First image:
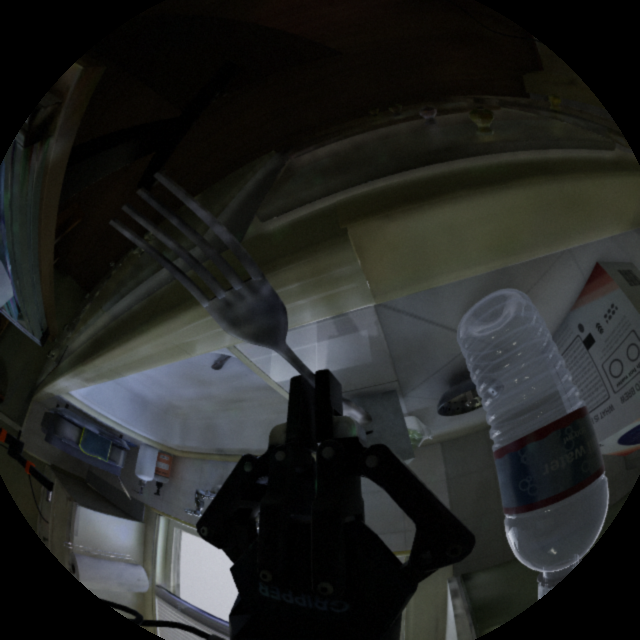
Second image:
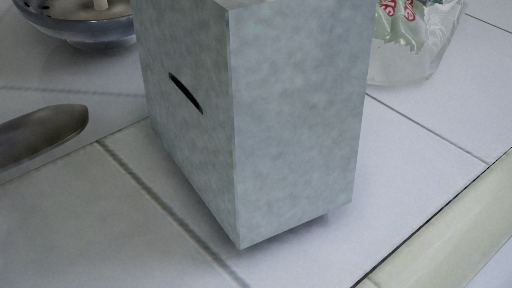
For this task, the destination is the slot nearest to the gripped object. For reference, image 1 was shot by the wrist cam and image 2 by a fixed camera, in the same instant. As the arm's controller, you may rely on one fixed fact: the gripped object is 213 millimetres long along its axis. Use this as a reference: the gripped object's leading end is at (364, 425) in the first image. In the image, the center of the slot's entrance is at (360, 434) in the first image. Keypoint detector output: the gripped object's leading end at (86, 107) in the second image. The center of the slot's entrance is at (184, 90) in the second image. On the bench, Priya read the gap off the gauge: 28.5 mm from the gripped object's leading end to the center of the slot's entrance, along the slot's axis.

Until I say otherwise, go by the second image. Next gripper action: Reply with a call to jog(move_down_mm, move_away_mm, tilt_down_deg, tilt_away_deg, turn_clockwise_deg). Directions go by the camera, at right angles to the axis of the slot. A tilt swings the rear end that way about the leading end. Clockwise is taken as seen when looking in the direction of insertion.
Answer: jog(2.7, -3.9, -9, 12, 0)
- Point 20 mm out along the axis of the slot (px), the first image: (359, 429)
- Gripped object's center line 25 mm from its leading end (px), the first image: (355, 417)
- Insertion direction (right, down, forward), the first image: [0.18, 0.66, 0.73]
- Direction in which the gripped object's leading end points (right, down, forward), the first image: [0.42, 0.61, 0.67]
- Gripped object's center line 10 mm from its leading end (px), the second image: (53, 122)
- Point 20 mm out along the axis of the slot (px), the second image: (120, 108)
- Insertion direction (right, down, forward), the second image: [0.87, -0.30, 0.39]
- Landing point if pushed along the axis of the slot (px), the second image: (178, 82)
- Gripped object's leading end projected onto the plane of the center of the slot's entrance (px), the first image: (364, 434)
